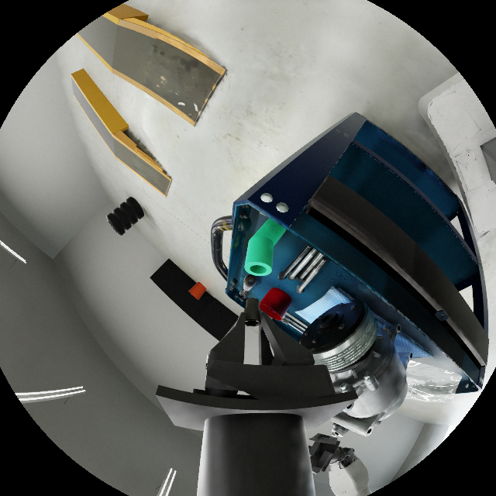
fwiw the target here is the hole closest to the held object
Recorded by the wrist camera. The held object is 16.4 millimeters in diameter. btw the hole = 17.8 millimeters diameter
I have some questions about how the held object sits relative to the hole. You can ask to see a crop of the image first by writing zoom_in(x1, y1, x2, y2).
zoom_in(210, 250, 310, 350)
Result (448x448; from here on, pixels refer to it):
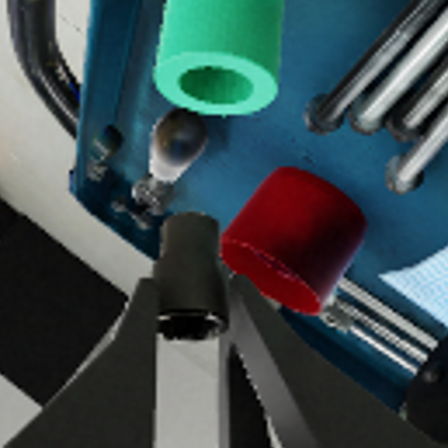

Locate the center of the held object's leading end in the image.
[191, 225]

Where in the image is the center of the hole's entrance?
[215, 86]

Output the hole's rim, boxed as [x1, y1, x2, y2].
[177, 66, 253, 104]

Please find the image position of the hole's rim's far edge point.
[213, 104]

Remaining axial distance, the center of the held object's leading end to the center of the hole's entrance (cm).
3.4 cm

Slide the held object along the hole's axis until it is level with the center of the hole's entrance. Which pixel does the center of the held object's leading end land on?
[208, 90]

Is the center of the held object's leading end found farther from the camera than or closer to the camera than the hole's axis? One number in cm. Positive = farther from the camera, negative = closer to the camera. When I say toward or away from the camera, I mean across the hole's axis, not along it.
0.3

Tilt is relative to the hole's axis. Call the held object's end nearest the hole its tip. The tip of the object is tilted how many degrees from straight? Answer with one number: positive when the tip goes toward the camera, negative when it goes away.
-12°

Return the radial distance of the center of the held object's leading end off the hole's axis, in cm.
0.3 cm
